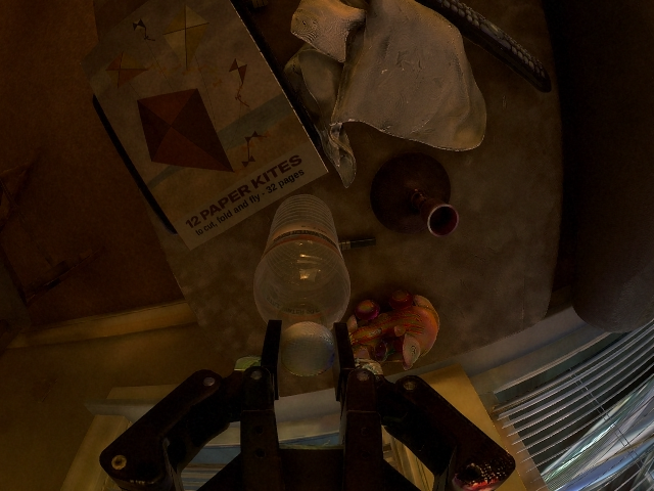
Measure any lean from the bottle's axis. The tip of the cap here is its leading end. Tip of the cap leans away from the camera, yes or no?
Yes

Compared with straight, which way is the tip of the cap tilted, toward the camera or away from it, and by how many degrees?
Away from the camera, 4°

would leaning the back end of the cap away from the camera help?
yes

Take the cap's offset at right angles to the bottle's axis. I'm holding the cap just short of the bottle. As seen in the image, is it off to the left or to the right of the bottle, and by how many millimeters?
To the right, 3.1 mm

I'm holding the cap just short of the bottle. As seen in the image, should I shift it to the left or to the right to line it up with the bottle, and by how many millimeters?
To the left, 3.1 mm

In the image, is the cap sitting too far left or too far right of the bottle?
Right
